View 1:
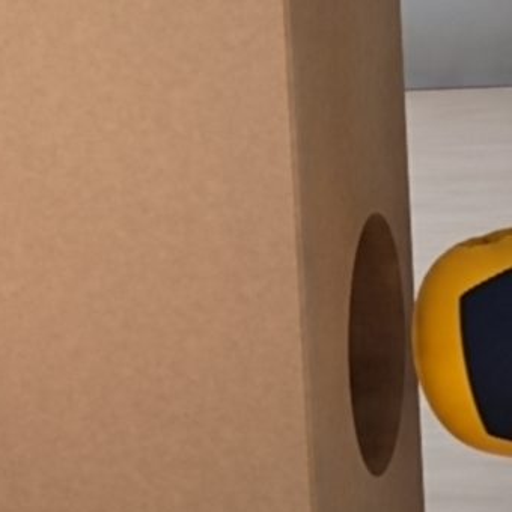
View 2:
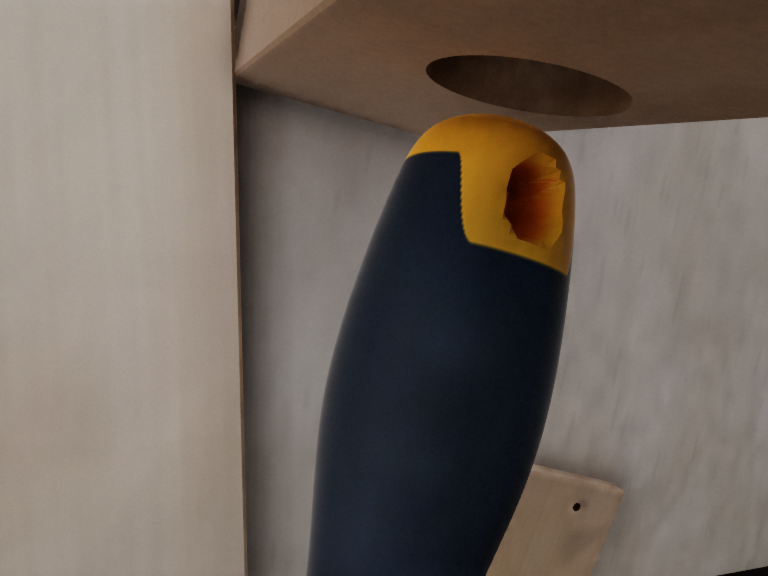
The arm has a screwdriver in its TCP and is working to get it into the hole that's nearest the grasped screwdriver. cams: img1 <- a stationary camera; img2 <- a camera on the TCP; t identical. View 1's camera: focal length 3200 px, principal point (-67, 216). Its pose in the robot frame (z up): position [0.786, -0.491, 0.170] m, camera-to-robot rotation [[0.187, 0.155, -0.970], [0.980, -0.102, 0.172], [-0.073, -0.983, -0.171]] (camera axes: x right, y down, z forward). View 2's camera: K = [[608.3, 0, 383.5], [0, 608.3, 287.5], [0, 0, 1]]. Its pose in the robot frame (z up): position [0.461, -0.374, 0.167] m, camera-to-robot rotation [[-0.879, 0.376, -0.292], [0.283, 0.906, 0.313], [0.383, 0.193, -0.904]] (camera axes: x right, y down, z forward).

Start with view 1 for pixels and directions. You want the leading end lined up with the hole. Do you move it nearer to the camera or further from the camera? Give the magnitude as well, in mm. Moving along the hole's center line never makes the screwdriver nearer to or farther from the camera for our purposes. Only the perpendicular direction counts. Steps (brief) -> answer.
View 1: leading end at (425, 354), hole at (377, 344)
View 2: leading end at (500, 126), hole at (525, 89)
Let g be the gap along the axis, d the offset away from view 1's camera, and s the offset downward in view 1
s ≈ 1.2 mm
In view 1 it looks 6.0 mm out along the axis: 0.98 g + 0.22 d = 6.0
In view 2 it looks -2.5 mm across the axis (right is positive): 0.69 d - 0.72 s = -2.5
Solving: g = 6.7 mm, d = -2.4 mm
Answer: 2.4 mm further
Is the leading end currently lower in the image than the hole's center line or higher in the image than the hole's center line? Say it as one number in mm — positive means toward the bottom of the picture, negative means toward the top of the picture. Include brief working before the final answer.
Leading end at (425, 354), hole at (377, 344)
Gap along the axis ≈ 6.7 mm
Pushed straight in, it lands at (373, 354)
Its miss has a component of 9.6 px toward the bottom of the picture
Scale that way ≈ 7.8 px/mm
Offset = 9.6 / 7.8 = 1.2 mm
Answer: 1.2
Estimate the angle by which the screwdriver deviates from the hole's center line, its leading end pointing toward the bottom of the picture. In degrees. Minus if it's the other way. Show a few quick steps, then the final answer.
Leading end at (425, 354)
10 mm back along its center line: (500, 344)
If it were straight, that would be at (503, 355)
The difference has a component of 10.1 px toward the top of the picture
At about 7.94 px/mm, that's 10.1 / 7.94 = 1.3 mm
Its rear end leans asin(1.3 / 10) = 7° that way, so its leading end points toward the bottom of the picture
Answer: 7
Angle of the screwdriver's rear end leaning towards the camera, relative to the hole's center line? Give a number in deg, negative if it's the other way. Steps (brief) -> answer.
If it were straight, the screwdriver would be seen about 78° from end-on
It's seen about 70° from end-on
Its rear end leans 78 - 70 = 8° nearer to the camera, so its leading end points further from the camera
Answer: 8
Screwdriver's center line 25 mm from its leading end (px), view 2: (464, 273)
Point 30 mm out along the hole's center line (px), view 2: (483, 268)
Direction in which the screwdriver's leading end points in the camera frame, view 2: [0.25, -0.97, 0.07]
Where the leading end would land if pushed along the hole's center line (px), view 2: (510, 85)
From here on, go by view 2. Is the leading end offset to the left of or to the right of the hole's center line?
Left
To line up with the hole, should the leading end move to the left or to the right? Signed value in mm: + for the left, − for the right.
-2.5
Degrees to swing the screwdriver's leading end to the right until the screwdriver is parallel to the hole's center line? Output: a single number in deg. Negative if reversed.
-1
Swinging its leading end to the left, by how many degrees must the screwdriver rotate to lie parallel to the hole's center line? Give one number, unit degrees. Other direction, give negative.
1
